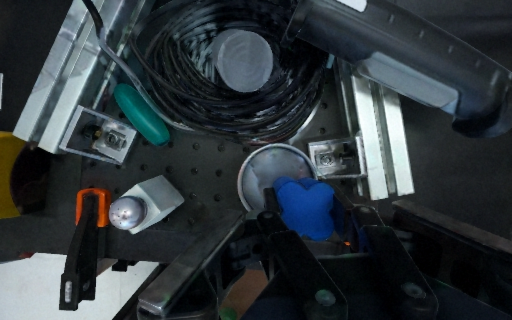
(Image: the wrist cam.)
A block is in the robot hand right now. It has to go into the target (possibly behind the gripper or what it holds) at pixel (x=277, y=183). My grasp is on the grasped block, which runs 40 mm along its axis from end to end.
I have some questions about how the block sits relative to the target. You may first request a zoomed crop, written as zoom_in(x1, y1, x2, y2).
zoom_in(210, 70, 410, 270)
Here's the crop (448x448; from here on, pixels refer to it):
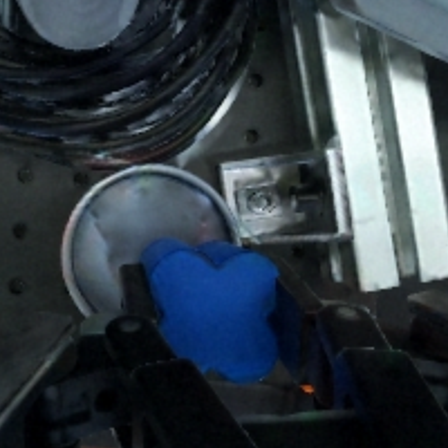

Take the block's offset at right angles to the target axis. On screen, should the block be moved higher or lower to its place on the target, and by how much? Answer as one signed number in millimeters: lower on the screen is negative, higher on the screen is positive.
+12.4 mm
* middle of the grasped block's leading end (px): (189, 291)
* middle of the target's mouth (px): (152, 254)
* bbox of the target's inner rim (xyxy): [71, 174, 232, 335]
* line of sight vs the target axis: 9°
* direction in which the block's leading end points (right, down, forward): [-0.02, -0.01, 1.00]
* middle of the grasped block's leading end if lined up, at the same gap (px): (153, 256)
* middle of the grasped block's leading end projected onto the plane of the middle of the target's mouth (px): (187, 289)
